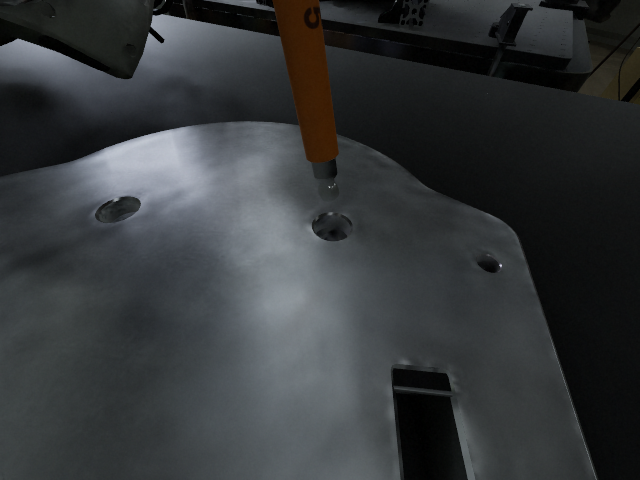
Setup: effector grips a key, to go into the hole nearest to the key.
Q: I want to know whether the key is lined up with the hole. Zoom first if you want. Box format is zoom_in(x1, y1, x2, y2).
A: zoom_in(210, 90, 470, 350)
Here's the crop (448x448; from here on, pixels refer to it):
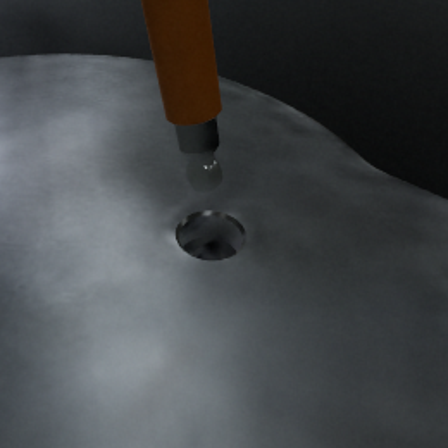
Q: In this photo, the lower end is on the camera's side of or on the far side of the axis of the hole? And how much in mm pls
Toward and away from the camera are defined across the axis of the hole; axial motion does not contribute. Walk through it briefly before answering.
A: Lower end at (206, 186), hole at (210, 234)
Gap along the axis ≈ 15.7 mm
Pushed straight in, it lands at (201, 256)
Its miss has a component of 22.1 px towards the camera
Scale that way ≈ 3.98 px/mm
Offset = 22.1 / 3.98 = 5.6 mm
Answer: camera's side, 5.6 mm
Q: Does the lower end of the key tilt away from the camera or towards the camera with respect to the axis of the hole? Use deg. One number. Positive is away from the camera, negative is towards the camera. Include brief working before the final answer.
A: If it were straight, the key would be seen about 51° from end-on
It's seen about 60° from end-on
Its back end leans 60 - 51 = 9° away from the camera, so its lower end points towards the camera
Answer: -9
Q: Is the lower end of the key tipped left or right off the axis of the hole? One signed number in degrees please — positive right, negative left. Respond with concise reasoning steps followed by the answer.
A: Lower end at (206, 186)
10 mm back along its center line: (195, 123)
If it were straight, that would be at (210, 127)
The difference has a component of 15.3 px left
At about 7.35 px/mm, that's 15.3 / 7.35 = 2.1 mm
Its back end leans asin(2.1 / 10) = 12° that way, so its lower end points right
Answer: +12
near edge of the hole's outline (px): (209, 258)
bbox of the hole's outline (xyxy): [178, 213, 242, 258]
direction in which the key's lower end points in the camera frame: [0.17, 0.76, 0.62]
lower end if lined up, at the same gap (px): (217, 164)
